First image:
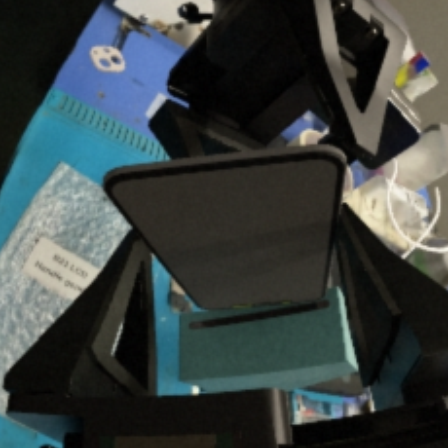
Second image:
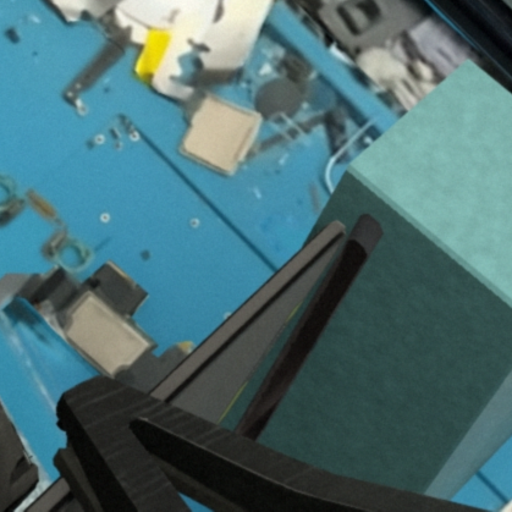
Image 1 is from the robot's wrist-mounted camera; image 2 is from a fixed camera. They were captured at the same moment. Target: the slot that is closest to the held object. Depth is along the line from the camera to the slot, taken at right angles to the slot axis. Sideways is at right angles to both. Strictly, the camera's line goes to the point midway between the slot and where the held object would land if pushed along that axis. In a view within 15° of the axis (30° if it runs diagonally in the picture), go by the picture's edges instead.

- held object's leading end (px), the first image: (262, 304)
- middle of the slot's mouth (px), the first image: (255, 316)
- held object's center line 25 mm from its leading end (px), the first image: (257, 291)
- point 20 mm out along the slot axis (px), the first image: (242, 306)
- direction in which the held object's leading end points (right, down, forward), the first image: [0.12, 0.52, 0.84]
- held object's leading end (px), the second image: (262, 346)
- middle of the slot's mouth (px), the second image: (291, 358)
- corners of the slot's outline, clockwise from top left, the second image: (350, 236), (369, 252), (238, 469), (221, 454)
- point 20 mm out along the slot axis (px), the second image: (228, 418)
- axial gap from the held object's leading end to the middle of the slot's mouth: 7.9 mm
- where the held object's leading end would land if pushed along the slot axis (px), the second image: (287, 323)
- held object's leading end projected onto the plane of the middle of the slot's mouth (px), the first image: (266, 308)
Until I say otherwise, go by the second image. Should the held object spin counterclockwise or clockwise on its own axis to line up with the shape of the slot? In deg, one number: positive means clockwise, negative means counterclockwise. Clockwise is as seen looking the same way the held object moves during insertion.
0
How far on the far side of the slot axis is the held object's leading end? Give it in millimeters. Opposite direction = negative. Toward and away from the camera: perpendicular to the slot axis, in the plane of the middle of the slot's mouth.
-6.2
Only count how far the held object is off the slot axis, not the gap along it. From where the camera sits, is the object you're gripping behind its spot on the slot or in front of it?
In front
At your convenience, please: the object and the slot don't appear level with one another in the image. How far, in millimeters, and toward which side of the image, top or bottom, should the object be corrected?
Toward the bottom, 5.3 mm
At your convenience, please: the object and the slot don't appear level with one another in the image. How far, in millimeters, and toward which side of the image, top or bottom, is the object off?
Toward the top, 5.3 mm
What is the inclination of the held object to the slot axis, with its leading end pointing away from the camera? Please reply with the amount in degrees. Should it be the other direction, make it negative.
15
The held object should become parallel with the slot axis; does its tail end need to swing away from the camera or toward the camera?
away
